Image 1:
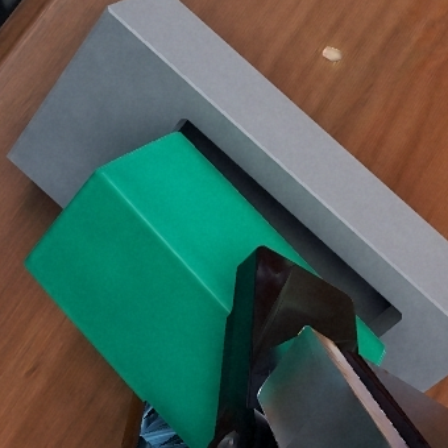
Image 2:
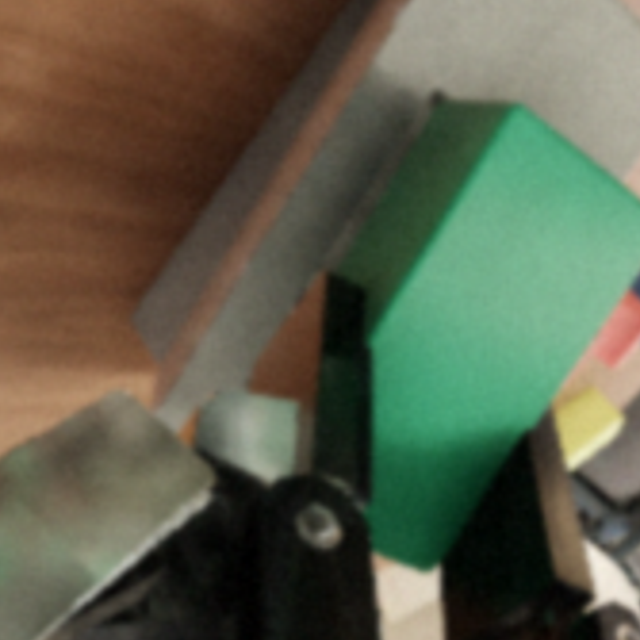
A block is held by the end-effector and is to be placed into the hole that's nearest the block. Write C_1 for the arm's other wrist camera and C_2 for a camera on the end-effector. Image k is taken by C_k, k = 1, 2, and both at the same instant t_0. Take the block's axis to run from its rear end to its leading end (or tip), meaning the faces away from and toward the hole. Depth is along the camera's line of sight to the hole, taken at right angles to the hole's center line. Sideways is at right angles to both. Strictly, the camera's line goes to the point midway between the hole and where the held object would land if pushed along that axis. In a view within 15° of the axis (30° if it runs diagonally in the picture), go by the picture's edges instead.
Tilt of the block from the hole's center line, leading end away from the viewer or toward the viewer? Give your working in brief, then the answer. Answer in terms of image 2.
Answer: If it were straight, the block would be seen about 24° from end-on
It's seen about 22° from end-on
Its rear end leans 24 - 22 = 2° toward the viewer, so its leading end points away from the viewer
Answer: away
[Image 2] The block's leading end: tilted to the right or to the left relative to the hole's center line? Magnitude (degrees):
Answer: left, 7°
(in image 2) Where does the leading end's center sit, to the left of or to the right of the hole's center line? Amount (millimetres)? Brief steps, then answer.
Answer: Leading end at (409, 307), hole at (403, 292)
Gap along the axis ≈ 7.4 mm
Pushed straight in, it lands at (401, 292)
Its miss has a component of 1.1 px to the left
Scale that way ≈ 5.79 px/mm
Offset = 1.1 / 5.79 = 0.2 mm
Answer: left, 0.2 mm
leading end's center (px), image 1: (239, 276)
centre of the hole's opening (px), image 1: (250, 258)
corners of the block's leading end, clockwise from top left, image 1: (178, 126), (391, 347), (298, 421), (107, 213)
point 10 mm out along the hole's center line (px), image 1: (235, 281)
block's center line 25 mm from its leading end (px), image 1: (180, 331)
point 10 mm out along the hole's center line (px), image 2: (414, 313)
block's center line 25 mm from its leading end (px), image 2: (461, 356)
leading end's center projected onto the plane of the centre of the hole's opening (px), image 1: (250, 258)
